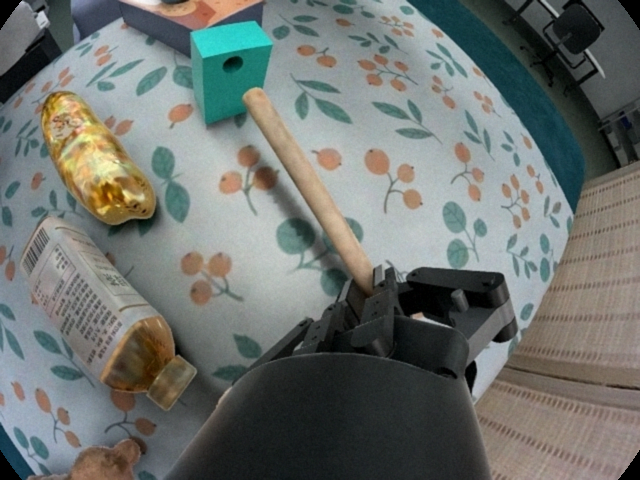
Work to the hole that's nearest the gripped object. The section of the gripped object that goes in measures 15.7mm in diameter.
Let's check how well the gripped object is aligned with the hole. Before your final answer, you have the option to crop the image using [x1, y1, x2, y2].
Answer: [190, 30, 310, 150]
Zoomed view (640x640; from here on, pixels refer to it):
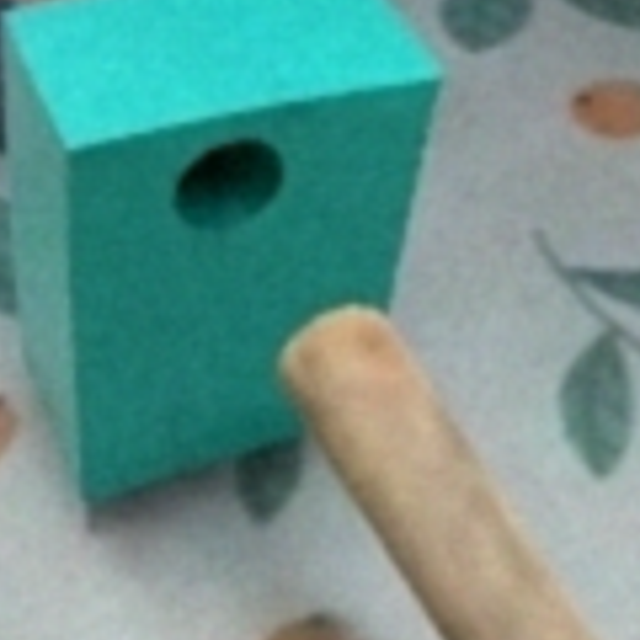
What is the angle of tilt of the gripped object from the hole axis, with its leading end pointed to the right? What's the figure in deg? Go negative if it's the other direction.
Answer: -3
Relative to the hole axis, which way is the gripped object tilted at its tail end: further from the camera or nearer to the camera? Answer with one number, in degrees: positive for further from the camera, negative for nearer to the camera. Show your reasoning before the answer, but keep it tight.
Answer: Leading end at (318, 329)
30 mm back along its center line: (436, 509)
If it were straight, that would be at (414, 494)
The difference has a component of 29.3 px further from the camera
At about 4.15 px/mm, that's 29.3 / 4.15 = 7.1 mm
Its tail end leans asin(7.1 / 30) = 14° that way, so its leading end points nearer to the camera
So: +14
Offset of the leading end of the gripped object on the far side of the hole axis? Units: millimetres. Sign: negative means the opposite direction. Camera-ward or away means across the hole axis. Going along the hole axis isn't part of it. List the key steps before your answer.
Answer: Leading end at (318, 329), hole at (229, 185)
Gap along the axis ≈ 34.8 mm
Pushed straight in, it lands at (228, 175)
Its miss has a component of 9.7 px nearer to the camera
Scale that way ≈ 4.77 px/mm
Offset = 9.7 / 4.77 = 2.0 mm
So: -2.0
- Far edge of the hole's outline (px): (249, 218)
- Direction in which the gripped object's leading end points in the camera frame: [-0.53, -0.83, -0.17]
